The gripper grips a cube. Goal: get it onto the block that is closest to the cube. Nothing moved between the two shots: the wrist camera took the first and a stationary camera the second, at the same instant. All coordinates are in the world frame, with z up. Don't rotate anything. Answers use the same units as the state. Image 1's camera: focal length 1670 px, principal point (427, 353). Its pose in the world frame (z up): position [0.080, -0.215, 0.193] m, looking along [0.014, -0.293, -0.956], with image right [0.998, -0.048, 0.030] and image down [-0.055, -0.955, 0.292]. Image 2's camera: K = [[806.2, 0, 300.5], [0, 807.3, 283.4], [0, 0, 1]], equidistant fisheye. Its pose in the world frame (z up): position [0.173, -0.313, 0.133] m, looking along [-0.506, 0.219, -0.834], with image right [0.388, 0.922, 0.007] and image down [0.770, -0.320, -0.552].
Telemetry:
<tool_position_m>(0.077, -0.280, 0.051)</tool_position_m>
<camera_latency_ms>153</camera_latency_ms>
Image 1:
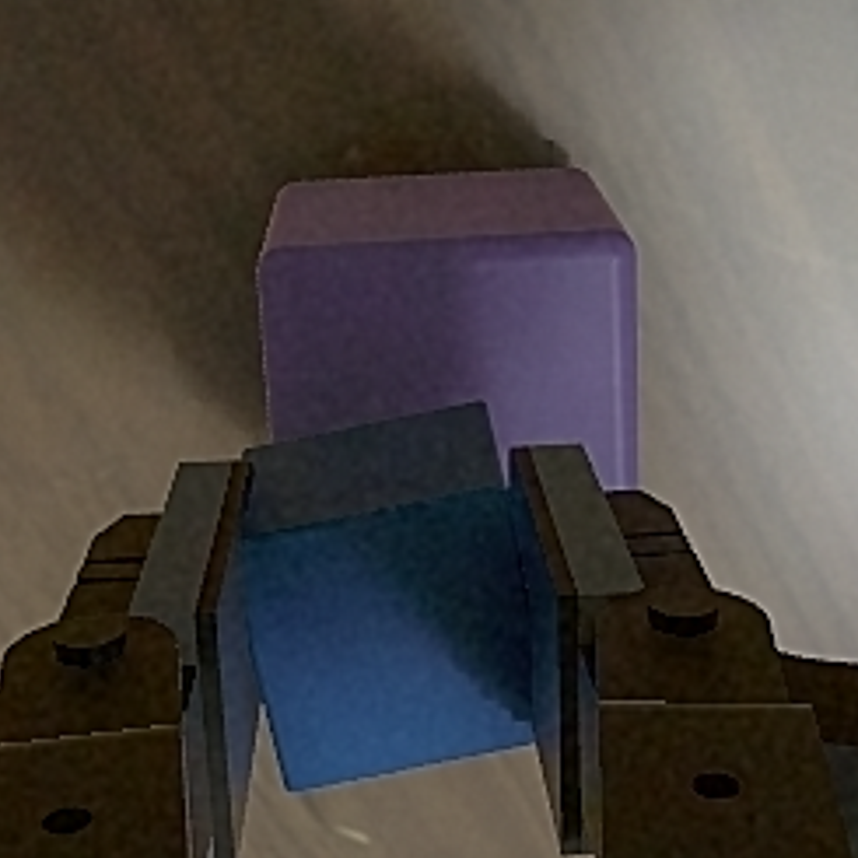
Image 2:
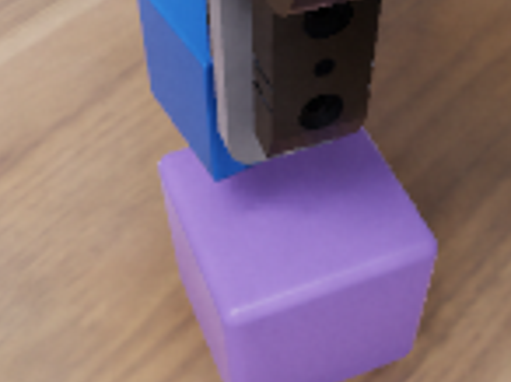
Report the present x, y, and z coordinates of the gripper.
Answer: (0.077, -0.280, 0.051)
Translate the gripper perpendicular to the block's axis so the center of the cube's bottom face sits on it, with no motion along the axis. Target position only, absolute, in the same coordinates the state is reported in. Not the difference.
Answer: (0.085, -0.275, 0.051)
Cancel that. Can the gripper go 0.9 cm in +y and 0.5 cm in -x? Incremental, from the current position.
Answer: (-0.005, 0.009, 0.000)
